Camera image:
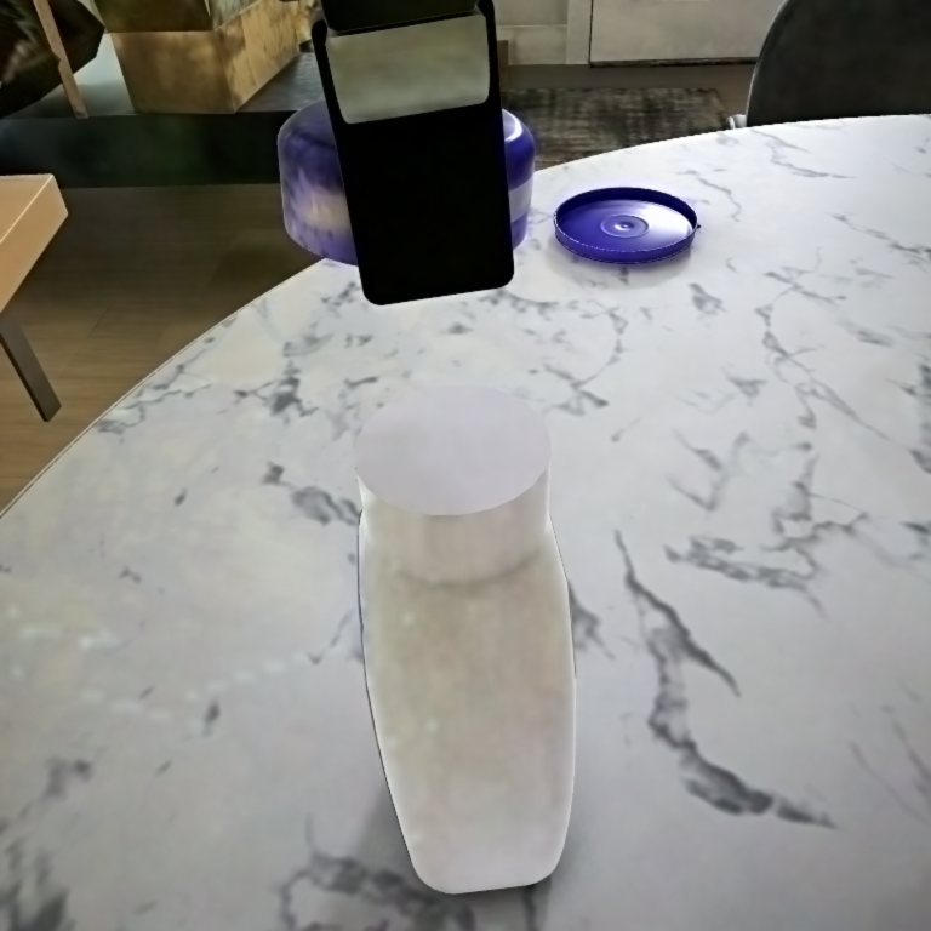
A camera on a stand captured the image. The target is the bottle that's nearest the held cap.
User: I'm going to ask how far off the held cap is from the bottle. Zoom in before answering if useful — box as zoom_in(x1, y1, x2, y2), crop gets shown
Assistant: zoom_in(120, 40, 680, 600)
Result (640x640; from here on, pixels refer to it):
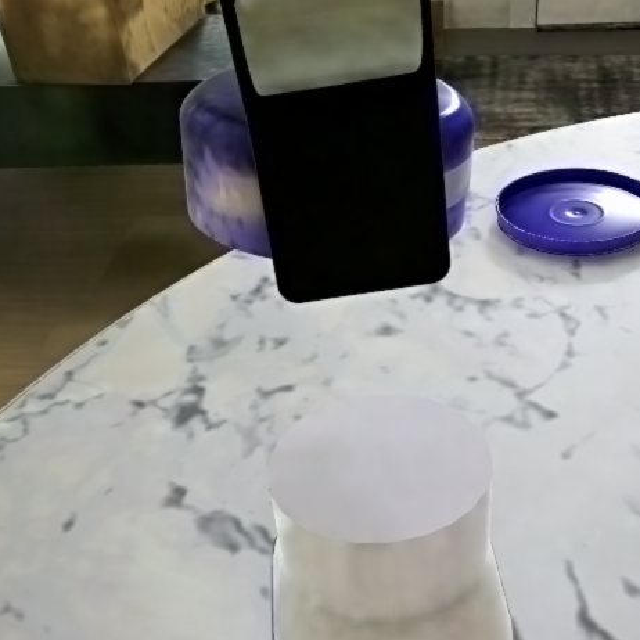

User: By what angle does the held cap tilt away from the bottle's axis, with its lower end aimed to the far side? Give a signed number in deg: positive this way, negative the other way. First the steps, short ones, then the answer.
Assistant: If it were straight, the held cap would be seen about 64° from end-on
It's seen about 69° from end-on
Its back end leans 69 - 64 = 5° to the far side, so its lower end points to the near side
So: -5

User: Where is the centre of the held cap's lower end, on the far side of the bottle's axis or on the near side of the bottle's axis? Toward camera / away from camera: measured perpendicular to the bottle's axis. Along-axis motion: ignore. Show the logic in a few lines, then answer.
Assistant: Lower end at (328, 208), bottle at (378, 461)
Gap along the axis ≈ 36.4 mm
Pushed straight on, it lands at (349, 407)
Its miss has a component of 56.3 px to the far side
Scale that way ≈ 3.82 px/mm
Offset = 56.3 / 3.82 = 14.7 mm
So: far side

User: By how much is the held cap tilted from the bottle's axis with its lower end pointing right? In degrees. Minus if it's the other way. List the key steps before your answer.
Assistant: Lower end at (328, 208)
10 mm back along its center line: (328, 138)
If it were straight, that would be at (320, 140)
The difference has a component of 8.0 px right
At about 7.26 px/mm, that's 8.0 / 7.26 = 1.1 mm
Its back end leans asin(1.1 / 10) = 6° that way, so its lower end points left
So: -6
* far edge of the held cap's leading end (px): (323, 161)
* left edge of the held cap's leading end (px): (187, 206)
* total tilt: 8°
